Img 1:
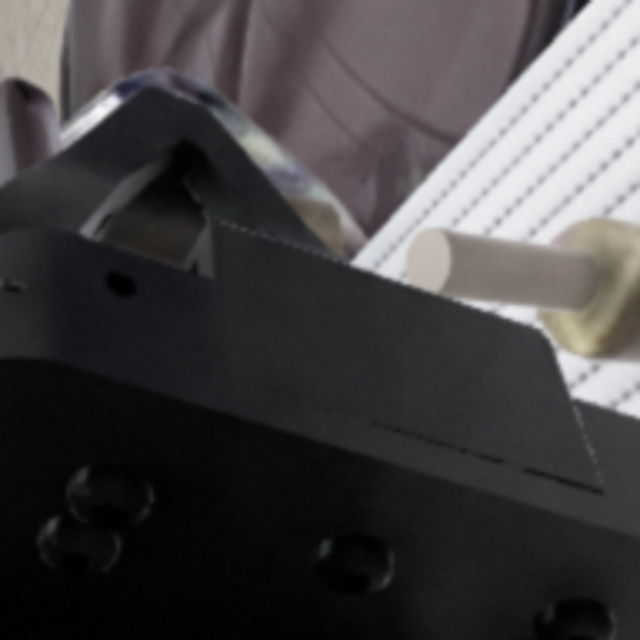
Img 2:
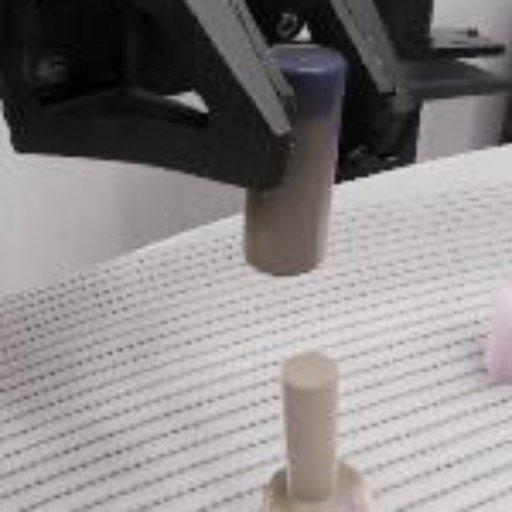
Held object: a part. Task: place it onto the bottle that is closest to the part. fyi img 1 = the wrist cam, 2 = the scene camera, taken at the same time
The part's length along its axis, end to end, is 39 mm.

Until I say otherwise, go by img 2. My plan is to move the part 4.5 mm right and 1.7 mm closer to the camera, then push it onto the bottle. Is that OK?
Not yet. Swing the part's tail end 4° left and 6° farther from the camera, pivoting on its leading end. Then make that move, and push it straight on.
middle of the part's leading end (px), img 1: (318, 250)
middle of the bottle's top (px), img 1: (427, 261)
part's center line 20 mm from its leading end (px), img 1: (206, 225)
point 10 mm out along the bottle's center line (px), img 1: (380, 255)
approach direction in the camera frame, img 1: [0.90, 0.12, 0.41]
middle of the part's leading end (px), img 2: (284, 254)
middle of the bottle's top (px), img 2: (309, 369)
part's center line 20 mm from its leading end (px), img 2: (291, 158)
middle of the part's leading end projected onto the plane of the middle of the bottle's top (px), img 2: (287, 365)
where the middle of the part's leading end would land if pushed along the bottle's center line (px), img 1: (445, 266)
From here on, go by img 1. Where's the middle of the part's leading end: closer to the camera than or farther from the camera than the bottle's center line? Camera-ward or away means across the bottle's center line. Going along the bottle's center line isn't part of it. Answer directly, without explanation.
closer
